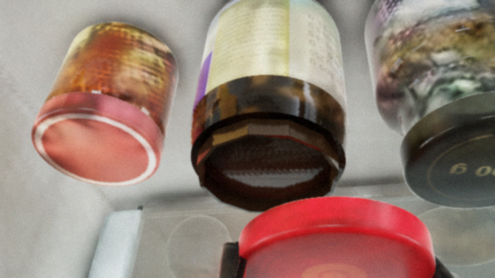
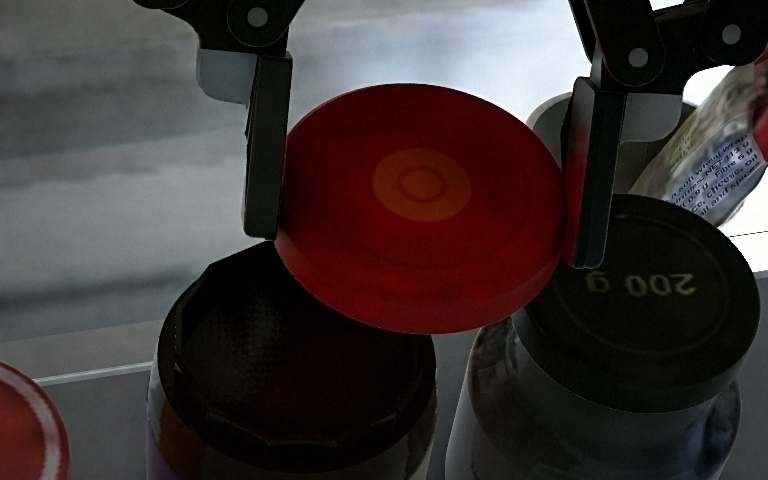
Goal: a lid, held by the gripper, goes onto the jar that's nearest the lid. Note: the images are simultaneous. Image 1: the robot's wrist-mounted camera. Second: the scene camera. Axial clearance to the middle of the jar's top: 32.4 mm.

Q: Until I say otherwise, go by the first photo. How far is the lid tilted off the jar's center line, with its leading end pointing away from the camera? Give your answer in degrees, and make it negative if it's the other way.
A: 1
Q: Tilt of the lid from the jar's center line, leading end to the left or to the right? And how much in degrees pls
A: 0°
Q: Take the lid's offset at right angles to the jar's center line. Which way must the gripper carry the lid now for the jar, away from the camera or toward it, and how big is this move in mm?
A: Away from the camera, 6.3 mm.
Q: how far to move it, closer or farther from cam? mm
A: farther, 6.3 mm
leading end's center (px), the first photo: (331, 246)
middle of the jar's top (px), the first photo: (266, 179)
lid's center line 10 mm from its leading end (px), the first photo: (333, 274)
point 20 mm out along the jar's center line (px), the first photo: (265, 222)
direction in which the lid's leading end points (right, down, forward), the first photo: [0.06, -0.77, 0.64]
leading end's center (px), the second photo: (416, 218)
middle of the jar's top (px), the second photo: (299, 336)
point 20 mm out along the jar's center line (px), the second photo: (305, 281)
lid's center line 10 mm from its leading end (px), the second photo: (421, 187)
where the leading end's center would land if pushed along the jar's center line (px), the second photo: (399, 310)
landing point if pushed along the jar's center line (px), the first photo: (326, 169)
